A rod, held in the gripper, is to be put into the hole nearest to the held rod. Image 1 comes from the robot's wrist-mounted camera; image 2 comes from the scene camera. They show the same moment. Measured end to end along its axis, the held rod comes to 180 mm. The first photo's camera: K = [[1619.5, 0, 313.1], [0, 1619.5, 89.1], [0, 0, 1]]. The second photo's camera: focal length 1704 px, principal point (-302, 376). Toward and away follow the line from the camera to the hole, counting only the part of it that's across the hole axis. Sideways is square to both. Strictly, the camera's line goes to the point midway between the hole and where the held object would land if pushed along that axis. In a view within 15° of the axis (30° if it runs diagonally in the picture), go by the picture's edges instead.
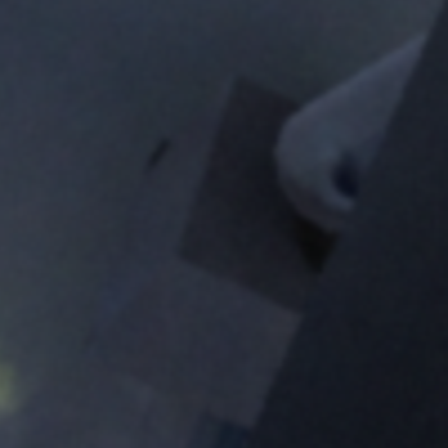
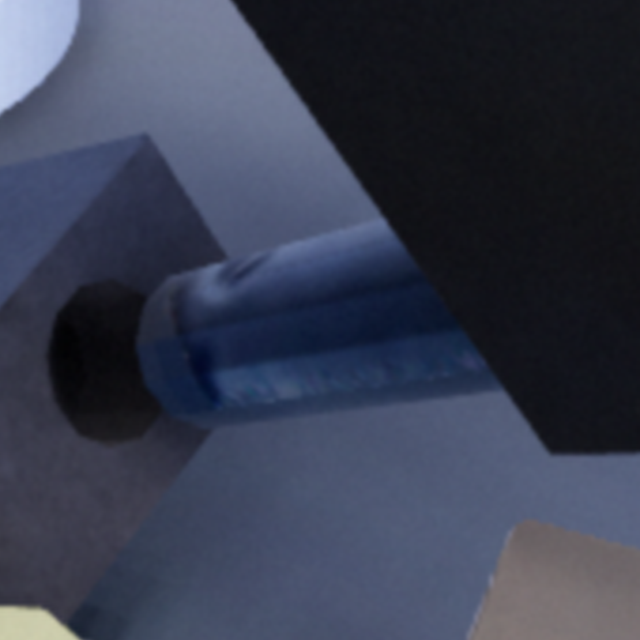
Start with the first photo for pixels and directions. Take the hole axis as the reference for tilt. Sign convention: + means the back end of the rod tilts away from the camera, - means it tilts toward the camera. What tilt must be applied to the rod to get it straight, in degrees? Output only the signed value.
+6

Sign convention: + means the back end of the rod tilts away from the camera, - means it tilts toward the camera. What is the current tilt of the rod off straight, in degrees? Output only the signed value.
-6

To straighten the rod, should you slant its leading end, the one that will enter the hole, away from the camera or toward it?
toward

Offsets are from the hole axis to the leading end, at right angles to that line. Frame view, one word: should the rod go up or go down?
down

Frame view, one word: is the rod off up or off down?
up

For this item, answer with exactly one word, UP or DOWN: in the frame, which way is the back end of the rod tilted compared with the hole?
DOWN

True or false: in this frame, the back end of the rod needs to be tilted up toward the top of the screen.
True

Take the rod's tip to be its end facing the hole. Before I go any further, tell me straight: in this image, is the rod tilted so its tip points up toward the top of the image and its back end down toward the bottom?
Yes
